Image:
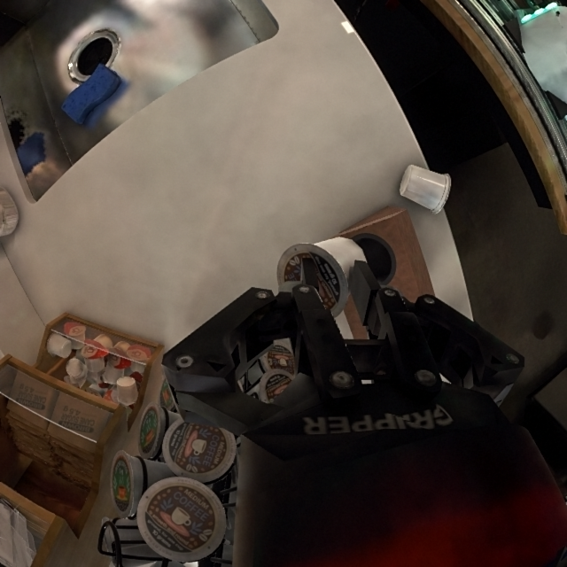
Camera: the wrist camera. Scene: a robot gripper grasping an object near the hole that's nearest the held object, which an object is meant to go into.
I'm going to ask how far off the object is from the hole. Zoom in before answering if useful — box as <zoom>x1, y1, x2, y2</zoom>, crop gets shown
<zoom>270, 170, 430, 330</zoom>
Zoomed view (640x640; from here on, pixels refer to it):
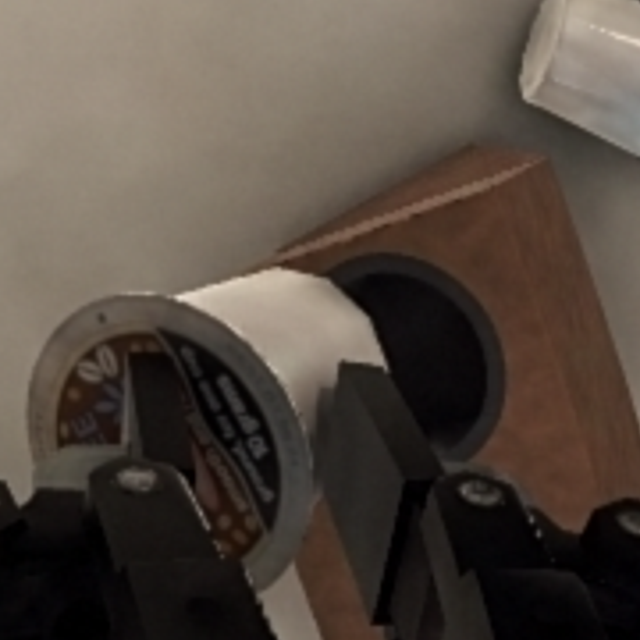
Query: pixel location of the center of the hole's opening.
(393, 369)
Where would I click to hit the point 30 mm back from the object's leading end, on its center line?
(211, 423)
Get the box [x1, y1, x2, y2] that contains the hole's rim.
[305, 272, 487, 462]
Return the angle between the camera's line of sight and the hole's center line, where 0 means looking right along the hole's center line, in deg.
27°
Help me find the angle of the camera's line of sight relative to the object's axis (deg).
32°
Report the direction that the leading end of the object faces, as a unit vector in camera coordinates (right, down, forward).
[0.60, -0.35, 0.72]
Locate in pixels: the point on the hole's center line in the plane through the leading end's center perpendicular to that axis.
(274, 464)
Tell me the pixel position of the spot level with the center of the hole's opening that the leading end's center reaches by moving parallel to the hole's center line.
(412, 289)
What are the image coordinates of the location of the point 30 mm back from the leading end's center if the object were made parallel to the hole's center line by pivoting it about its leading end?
(213, 422)
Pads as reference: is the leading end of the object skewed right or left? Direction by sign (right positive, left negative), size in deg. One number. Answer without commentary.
37
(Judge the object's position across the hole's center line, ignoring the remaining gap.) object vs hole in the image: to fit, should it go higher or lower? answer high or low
low
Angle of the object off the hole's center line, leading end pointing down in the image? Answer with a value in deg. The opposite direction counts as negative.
-1
